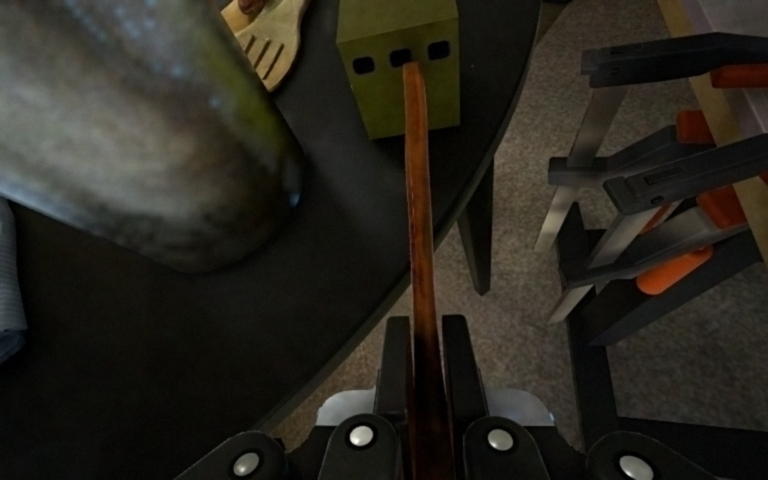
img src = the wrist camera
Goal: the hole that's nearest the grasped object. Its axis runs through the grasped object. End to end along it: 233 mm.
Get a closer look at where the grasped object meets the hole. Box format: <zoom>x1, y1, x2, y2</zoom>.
<zoom>350, 30, 450, 130</zoom>
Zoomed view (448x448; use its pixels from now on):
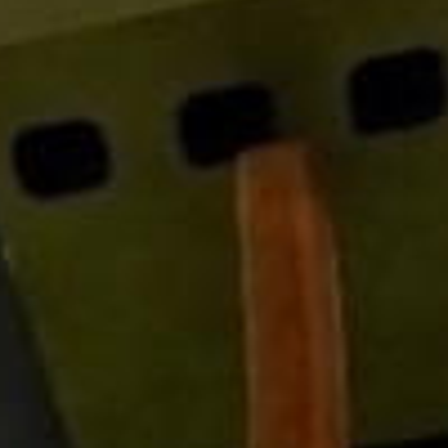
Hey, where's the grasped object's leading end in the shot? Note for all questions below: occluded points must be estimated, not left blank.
[279, 164]
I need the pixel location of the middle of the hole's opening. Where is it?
[226, 126]
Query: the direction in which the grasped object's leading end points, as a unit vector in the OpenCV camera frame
[0.00, -0.89, 0.46]
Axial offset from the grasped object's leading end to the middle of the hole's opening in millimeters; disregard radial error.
8.9 mm
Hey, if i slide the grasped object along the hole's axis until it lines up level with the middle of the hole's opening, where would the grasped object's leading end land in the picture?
[275, 113]
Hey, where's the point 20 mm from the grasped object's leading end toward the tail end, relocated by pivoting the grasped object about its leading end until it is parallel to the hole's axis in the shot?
[288, 288]
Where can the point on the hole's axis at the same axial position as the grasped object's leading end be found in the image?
[228, 177]
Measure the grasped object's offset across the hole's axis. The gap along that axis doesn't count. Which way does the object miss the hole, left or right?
right
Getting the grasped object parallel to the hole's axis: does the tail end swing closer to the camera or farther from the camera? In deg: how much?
1 degree closer
